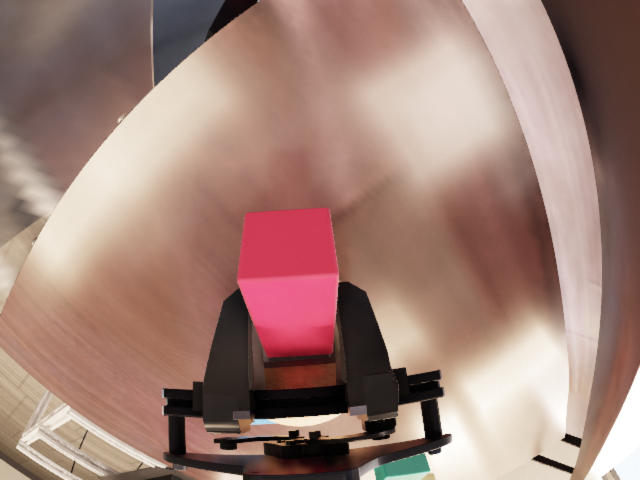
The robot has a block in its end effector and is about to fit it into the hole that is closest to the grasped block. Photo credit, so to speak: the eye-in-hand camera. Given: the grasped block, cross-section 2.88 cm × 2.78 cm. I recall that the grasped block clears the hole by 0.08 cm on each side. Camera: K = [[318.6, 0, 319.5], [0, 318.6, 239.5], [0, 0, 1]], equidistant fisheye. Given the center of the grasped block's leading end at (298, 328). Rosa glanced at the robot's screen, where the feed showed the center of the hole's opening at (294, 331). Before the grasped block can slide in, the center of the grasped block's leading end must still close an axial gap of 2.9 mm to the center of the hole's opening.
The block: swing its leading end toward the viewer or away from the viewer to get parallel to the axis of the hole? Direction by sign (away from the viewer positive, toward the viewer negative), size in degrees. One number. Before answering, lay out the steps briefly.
If it were straight, the block would be seen about 31° from end-on
It's seen about 26° from end-on
Its rear end leans 31 - 26 = 5° toward the viewer, so its leading end points away from the viewer
=> -5
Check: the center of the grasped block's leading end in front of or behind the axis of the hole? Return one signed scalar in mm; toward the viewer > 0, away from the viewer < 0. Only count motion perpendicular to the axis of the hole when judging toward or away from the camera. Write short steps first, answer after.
Leading end at (298, 328), hole at (294, 331)
Gap along the axis ≈ 2.9 mm
Pushed straight in, it lands at (298, 332)
Its miss has a component of 1.0 px toward the viewer
Scale that way ≈ 1.85 px/mm
Offset = 1.0 / 1.85 = 0.5 mm
=> +0.5
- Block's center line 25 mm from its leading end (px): (294, 300)
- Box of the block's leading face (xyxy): [267, 300, 333, 358]
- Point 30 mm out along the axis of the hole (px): (287, 293)
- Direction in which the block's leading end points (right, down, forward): [0.00, 0.67, 0.75]
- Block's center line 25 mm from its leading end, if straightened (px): (293, 296)
